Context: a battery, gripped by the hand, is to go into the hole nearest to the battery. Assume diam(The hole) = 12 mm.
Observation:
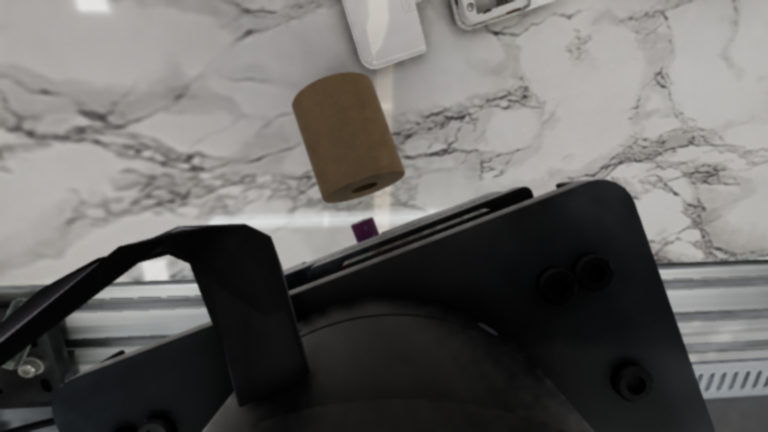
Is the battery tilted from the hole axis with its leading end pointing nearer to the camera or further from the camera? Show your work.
If it were straight, the battery would be seen about 83° from end-on
It's seen about 94° from end-on
Its tail end leans 94 - 83 = 11° further from the camera, so its leading end points nearer to the camera
So: nearer

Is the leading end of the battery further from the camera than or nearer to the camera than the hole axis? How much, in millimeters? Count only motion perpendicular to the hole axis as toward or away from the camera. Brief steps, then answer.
Leading end at [361, 220], hole at [364, 187]
Gap along the axis ≈ 13.3 mm
Pushed straight in, it lands at [351, 191]
Its miss has a component of 0.8 px nearer to the camera
Scale that way ≈ 0.47 px/mm
Offset = 0.8 / 0.47 = 1.7 mm
So: nearer, 1.7 mm

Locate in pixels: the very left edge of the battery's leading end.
[350, 224]

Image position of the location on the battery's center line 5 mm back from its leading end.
[365, 231]

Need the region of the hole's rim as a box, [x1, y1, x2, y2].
[351, 182, 377, 192]

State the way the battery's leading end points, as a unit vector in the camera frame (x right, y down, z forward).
[-0.36, -0.93, -0.08]
